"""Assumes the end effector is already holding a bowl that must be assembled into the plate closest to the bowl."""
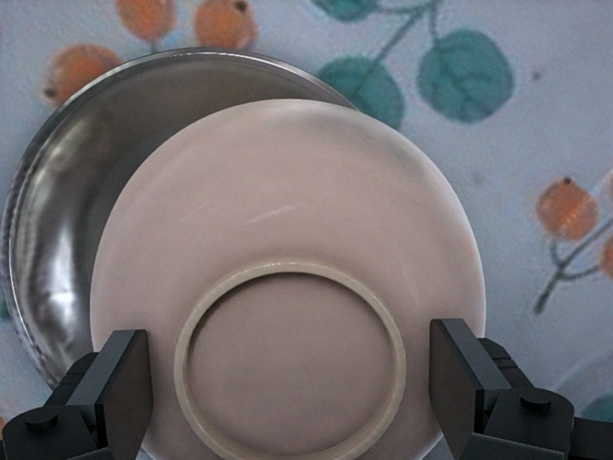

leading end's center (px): [289, 291]
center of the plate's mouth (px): [209, 266]
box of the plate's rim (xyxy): [11, 61, 409, 454]
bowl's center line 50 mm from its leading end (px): [290, 357]
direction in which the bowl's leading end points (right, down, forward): [-0.03, -0.22, 0.97]
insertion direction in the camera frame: [0.03, -0.14, 0.99]
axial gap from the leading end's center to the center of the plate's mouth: 12.0 mm
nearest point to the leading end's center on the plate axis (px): [202, 273]
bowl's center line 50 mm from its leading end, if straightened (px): [278, 340]
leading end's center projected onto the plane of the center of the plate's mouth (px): [291, 283]
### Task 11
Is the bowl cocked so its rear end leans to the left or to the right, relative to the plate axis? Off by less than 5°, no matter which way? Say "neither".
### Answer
neither
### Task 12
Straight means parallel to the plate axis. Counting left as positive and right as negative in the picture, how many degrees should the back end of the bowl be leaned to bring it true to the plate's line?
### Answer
3°
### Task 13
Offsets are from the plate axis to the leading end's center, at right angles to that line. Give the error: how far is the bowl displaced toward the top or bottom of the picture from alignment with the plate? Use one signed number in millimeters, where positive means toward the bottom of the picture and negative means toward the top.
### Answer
+5.6 mm
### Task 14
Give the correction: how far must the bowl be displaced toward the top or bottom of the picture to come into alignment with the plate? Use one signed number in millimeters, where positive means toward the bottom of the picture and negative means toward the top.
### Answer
-5.6 mm
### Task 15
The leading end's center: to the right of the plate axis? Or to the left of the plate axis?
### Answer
right
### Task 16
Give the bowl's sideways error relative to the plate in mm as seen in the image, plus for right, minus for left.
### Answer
+27.3 mm
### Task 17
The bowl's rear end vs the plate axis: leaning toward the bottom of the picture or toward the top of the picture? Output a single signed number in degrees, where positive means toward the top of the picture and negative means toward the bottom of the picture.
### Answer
-5
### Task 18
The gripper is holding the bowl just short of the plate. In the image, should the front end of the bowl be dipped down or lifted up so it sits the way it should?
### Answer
down
